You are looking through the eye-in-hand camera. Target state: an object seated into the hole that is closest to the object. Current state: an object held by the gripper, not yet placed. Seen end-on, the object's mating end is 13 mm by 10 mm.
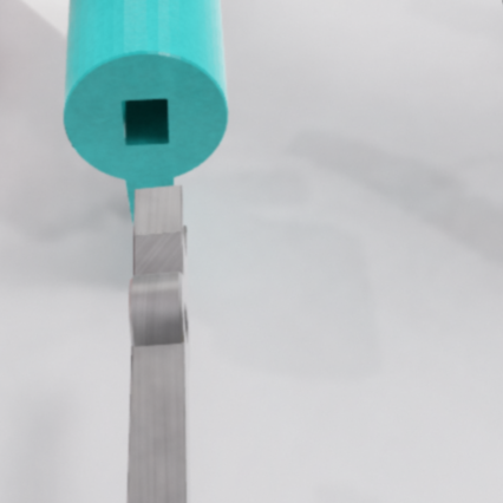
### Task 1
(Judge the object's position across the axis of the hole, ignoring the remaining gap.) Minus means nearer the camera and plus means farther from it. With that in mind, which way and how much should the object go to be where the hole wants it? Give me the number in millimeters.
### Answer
+10 mm
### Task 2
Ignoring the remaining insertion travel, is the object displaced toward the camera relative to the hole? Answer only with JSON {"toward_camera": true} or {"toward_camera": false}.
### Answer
{"toward_camera": true}
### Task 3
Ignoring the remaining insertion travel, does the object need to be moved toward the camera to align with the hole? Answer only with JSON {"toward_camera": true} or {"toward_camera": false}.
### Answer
{"toward_camera": false}
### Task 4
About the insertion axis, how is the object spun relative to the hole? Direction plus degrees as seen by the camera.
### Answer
CCW 4°
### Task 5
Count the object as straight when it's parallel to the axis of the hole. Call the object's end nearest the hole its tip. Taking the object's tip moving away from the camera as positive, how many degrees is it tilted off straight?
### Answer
6°
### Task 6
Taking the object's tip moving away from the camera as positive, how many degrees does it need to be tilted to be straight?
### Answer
-6°
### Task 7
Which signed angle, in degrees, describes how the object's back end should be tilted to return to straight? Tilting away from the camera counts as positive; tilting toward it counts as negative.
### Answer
+6°
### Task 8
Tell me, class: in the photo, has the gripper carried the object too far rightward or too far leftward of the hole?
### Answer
It has carried it too far rightward.
